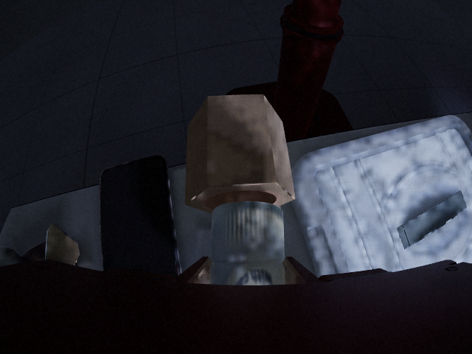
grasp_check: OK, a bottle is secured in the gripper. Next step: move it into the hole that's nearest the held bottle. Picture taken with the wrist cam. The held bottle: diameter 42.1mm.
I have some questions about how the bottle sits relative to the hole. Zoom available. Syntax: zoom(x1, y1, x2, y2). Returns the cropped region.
zoom(180, 160, 320, 300)
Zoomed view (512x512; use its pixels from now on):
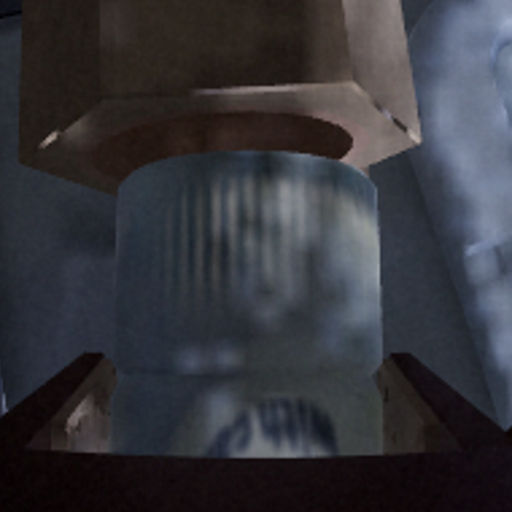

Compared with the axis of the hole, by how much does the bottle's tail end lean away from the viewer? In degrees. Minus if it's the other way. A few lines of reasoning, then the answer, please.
If it were straight, the bottle would be seen about 75° from end-on
It's seen about 75° from end-on
Its tail end leans 75 - 75 = 0°
Final answer: 0

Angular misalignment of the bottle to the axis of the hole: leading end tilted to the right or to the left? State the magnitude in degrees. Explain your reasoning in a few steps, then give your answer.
Leading end at (247, 184)
30 mm back along its center line: (246, 367)
If it were straight, that would be at (260, 366)
The difference has a component of 13.6 px to the left
At about 6.39 px/mm, that's 13.6 / 6.39 = 2.1 mm
Its tail end leans asin(2.1 / 30) = 4° that way, so its leading end points to the right
Final answer: right, 4 degrees

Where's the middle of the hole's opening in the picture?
(222, 156)

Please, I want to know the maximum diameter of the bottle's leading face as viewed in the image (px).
252 px

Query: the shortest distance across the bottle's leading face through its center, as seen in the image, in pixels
65 px

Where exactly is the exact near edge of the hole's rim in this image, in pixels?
(217, 112)

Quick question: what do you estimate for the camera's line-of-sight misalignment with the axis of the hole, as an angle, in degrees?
73 degrees

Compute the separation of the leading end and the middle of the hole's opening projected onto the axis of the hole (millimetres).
6.5 mm

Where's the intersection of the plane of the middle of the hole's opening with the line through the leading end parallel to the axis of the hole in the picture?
(244, 146)
